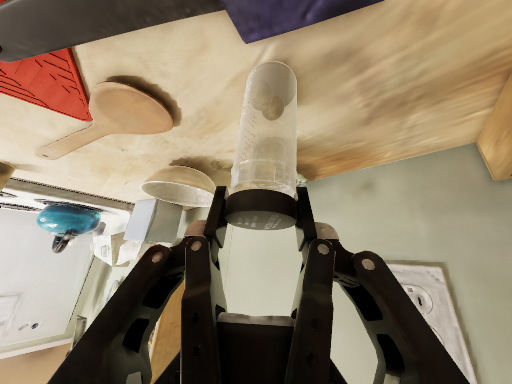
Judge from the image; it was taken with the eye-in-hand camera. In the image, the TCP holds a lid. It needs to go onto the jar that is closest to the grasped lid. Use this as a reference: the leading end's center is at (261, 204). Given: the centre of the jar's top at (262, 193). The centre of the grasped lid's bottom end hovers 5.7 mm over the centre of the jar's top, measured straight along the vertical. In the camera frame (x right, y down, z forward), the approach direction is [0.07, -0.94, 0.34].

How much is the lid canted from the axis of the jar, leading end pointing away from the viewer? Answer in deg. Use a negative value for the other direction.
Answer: 5

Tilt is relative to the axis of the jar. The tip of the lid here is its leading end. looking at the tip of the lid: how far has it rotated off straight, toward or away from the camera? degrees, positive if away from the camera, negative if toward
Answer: +5°

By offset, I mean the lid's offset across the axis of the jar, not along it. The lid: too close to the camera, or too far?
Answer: Too far

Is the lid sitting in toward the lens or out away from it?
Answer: out
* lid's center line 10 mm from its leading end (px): (260, 217)
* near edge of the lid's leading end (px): (262, 188)
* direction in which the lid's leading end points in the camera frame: [0.06, -0.90, 0.43]
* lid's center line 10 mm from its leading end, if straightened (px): (260, 218)
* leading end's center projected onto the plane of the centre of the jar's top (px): (261, 196)
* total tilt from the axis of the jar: 5 degrees
